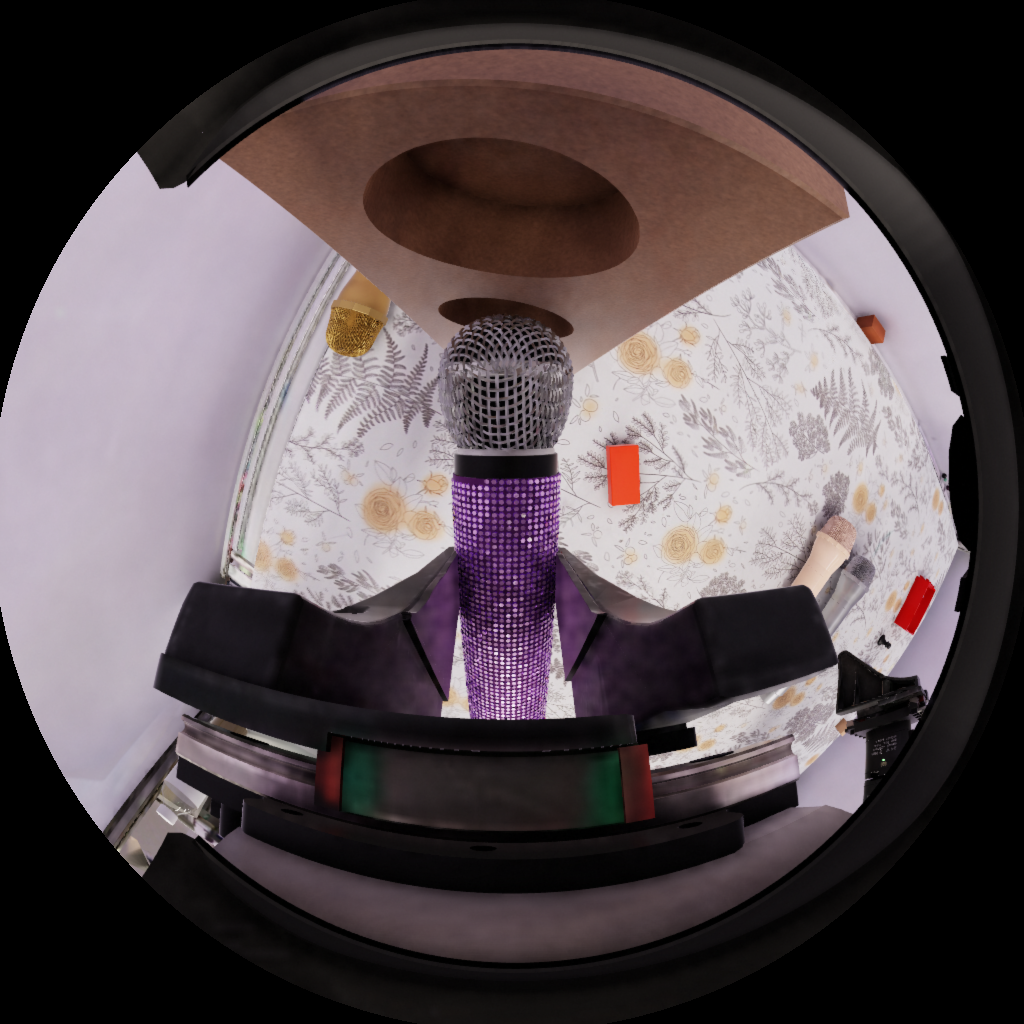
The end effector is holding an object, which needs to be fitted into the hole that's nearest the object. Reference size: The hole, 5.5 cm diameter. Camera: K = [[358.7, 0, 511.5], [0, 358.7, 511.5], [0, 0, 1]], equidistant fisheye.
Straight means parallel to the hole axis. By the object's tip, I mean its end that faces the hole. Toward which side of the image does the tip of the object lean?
Left

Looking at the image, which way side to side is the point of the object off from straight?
Left

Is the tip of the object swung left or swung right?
It's swung left.

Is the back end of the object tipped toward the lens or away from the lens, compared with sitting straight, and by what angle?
Toward the lens, 2°

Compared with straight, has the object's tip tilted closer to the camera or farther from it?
Farther from the camera.

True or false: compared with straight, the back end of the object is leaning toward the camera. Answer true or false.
true

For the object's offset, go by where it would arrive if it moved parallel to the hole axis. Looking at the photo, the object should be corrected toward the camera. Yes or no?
No

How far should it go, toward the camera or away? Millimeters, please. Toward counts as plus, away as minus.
-8 mm
